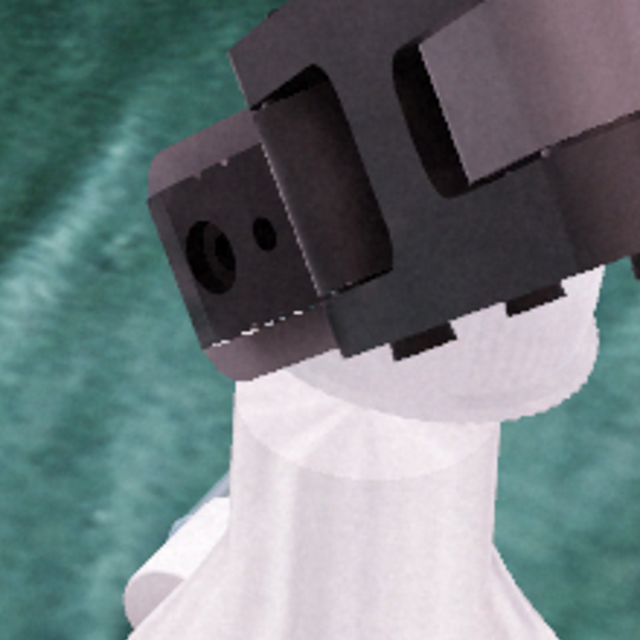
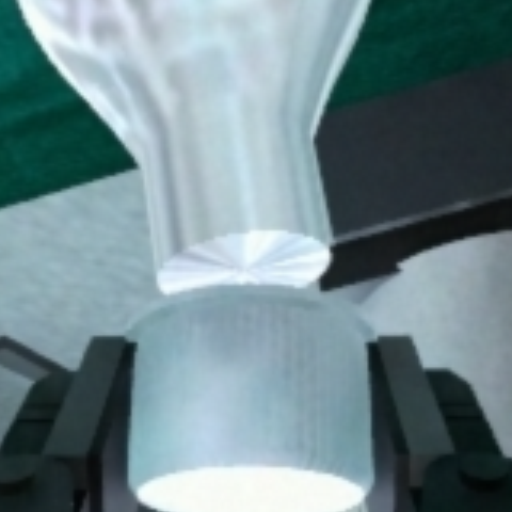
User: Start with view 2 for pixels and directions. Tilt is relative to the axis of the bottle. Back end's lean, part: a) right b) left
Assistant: b
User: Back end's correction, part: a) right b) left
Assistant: a
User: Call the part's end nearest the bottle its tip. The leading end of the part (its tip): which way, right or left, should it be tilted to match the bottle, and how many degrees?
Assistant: Left, 9°
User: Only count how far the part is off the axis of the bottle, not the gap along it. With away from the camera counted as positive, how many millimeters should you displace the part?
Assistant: 5 mm
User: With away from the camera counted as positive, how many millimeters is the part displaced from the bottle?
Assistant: -5 mm
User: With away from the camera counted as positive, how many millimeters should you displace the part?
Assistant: 5 mm
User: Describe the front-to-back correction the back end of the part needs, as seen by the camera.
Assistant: Leaning away from the camera
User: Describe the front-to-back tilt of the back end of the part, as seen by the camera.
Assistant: Leaning toward the camera
